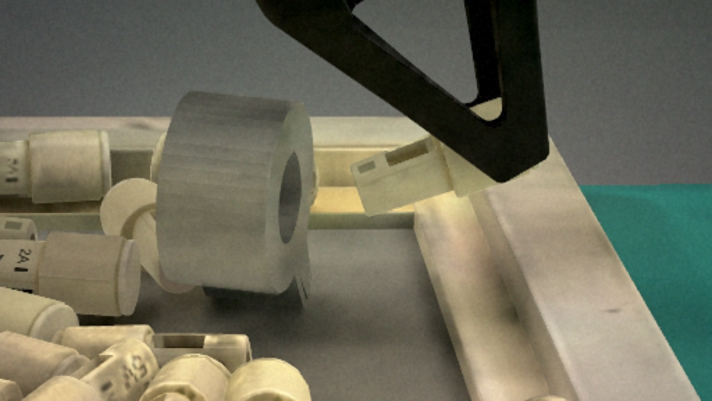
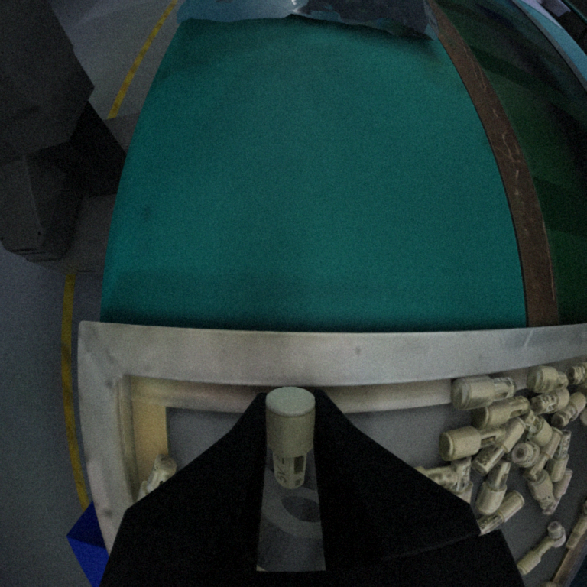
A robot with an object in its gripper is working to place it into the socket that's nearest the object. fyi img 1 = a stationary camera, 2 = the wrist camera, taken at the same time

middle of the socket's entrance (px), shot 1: (290, 197)
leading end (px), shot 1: (357, 191)
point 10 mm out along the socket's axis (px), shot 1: (330, 201)
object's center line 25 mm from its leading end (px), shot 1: (453, 157)
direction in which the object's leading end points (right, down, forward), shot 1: [-0.94, 0.33, 0.00]
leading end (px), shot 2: (289, 478)
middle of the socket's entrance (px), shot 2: (303, 508)
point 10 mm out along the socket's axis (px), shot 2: (311, 492)
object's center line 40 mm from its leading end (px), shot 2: (290, 408)
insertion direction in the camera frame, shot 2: [-0.33, 0.93, -0.16]
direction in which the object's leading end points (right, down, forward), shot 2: [-0.02, 0.98, 0.19]
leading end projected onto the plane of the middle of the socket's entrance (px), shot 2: (279, 501)
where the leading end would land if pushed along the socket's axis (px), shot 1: (302, 185)
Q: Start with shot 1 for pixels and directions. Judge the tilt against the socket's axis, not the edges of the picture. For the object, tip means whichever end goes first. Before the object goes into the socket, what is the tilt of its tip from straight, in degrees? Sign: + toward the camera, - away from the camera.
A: +11°
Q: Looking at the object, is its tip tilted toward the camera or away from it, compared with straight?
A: toward
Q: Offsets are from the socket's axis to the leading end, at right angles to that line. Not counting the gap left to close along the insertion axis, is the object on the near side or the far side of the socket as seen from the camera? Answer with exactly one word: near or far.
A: far
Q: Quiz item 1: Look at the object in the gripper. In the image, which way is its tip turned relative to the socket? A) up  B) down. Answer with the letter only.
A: B
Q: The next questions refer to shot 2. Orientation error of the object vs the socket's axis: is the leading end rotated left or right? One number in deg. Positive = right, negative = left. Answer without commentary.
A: 12
